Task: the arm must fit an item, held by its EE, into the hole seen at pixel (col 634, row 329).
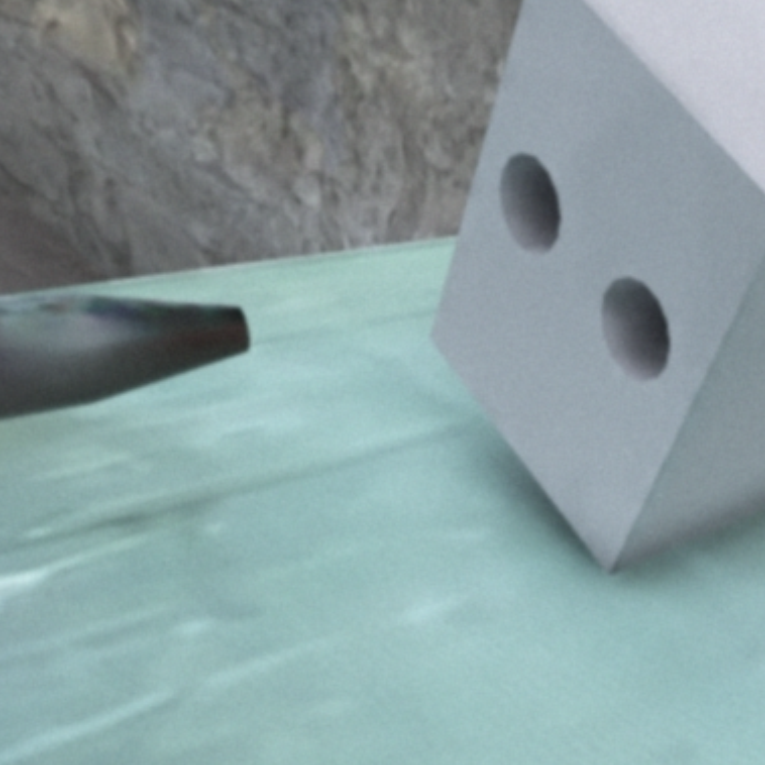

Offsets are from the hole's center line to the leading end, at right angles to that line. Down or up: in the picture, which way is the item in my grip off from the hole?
up
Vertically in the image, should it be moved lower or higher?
Lower
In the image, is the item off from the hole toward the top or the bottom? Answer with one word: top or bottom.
top
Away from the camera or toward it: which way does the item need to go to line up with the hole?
away
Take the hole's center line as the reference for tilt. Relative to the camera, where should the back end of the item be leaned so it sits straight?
Toward the camera
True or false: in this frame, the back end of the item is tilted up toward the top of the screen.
True
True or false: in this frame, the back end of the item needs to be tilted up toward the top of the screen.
False
